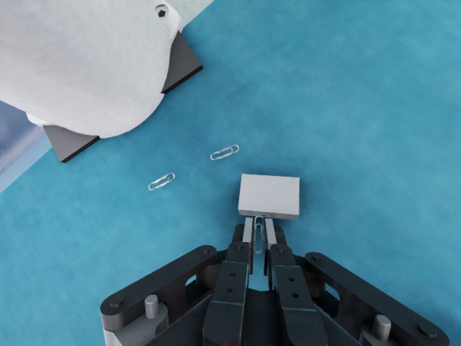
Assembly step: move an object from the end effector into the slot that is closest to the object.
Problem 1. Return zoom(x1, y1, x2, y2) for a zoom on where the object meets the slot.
zoom(210, 180, 310, 280)
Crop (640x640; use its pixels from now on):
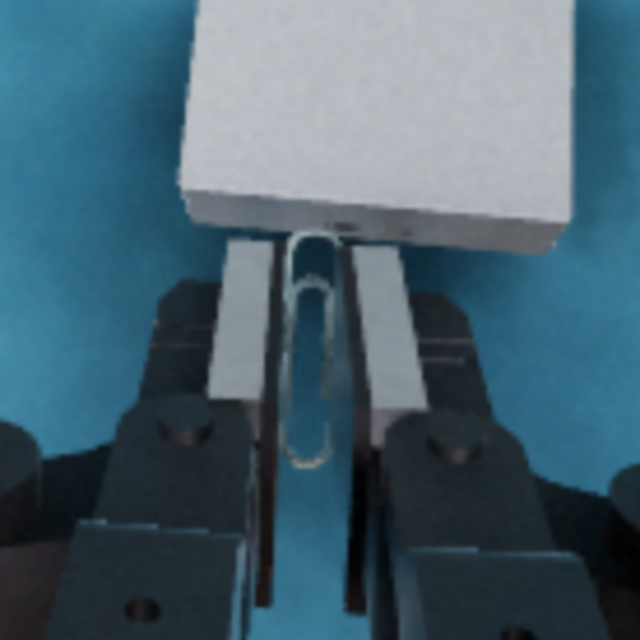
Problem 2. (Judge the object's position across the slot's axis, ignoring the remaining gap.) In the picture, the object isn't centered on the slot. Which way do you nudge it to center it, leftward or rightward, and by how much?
Rightward, 6.3 mm
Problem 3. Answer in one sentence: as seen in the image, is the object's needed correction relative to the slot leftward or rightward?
Its needed correction is rightward.
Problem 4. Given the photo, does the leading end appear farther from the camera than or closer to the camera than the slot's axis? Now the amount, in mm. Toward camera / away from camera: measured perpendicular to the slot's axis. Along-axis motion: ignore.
Hard to tell from this view: somewhere between 7.0 mm closer and 4.0 mm farther. A closer look or another angle would help.
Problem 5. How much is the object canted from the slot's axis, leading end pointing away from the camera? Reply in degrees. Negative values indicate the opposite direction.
-3.3
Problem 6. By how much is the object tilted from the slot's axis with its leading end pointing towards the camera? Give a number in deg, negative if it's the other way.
3.3
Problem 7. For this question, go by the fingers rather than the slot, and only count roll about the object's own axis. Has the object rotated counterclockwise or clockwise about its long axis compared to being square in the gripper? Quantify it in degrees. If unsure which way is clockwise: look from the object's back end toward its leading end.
Unclear from this view: probably between 26.0° clockwise and 10.0° counterclockwise. A closer look or another angle would help.
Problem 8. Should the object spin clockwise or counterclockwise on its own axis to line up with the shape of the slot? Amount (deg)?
Unclear from this view: somewhere between 6.0° clockwise and 30.0° counterclockwise. A closer look or another angle would help.
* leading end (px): (317,227)
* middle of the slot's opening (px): (368,229)
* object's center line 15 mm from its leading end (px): (308,353)
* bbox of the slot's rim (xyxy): [329, 223, 409, 235]
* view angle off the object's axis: 80.2°
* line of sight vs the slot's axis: 76.8°
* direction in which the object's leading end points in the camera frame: [0.11, -0.94, 0.33]
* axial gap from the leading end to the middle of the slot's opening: 1.4 mm
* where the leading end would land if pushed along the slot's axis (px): (317,215)
